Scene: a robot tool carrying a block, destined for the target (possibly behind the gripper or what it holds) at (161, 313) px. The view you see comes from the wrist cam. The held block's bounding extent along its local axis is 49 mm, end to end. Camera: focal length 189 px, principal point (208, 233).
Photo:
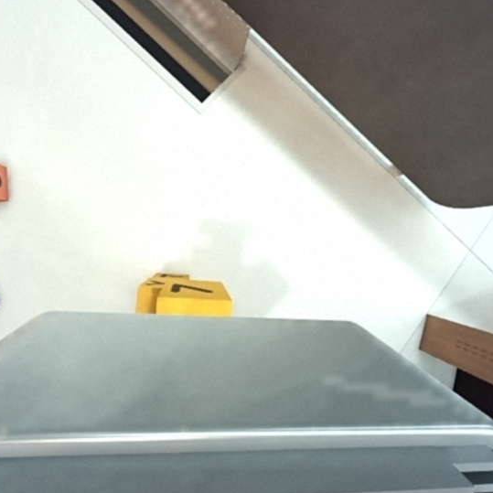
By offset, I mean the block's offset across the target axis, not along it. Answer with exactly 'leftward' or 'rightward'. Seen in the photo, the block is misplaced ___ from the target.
rightward
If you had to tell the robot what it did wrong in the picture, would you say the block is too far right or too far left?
I'd say it's too far right.
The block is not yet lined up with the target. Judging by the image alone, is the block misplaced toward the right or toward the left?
Toward the right
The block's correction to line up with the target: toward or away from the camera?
Away
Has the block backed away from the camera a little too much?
No
